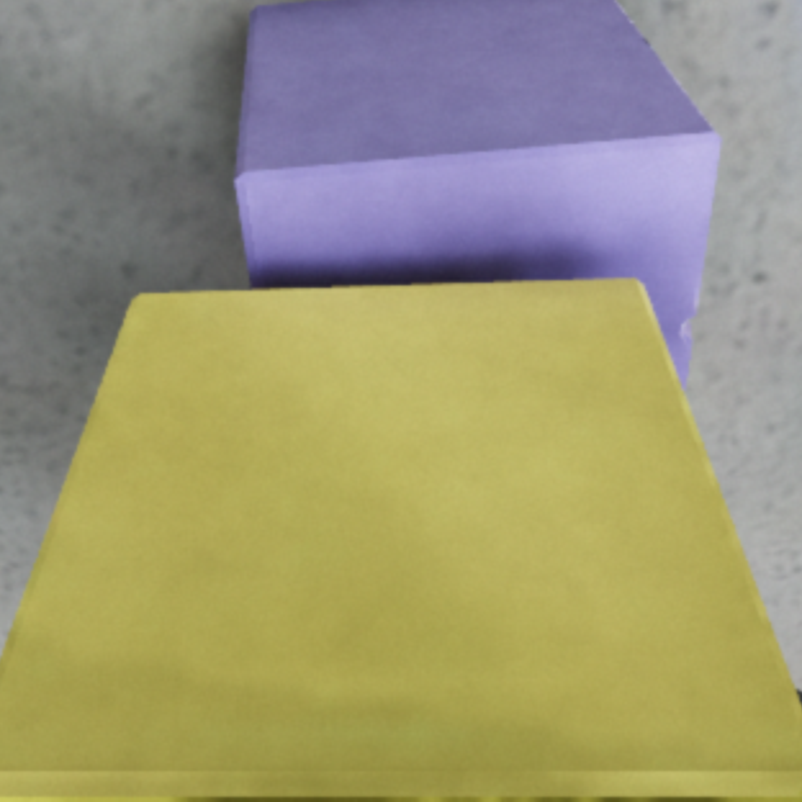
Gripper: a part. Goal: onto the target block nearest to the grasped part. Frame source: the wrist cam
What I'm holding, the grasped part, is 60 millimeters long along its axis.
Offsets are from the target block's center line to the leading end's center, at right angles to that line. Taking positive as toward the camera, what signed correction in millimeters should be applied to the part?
+11.6 mm

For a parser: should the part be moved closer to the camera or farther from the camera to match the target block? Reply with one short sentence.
It should be moved closer to the camera.

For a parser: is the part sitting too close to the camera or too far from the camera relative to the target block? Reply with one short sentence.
It is too far from the camera.

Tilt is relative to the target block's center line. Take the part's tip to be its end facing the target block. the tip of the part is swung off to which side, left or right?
right

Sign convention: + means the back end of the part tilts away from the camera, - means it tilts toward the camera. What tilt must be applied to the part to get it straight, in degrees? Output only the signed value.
+2

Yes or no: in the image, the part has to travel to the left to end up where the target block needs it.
No

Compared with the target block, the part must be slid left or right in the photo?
Right

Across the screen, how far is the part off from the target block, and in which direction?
13.5 mm to the left
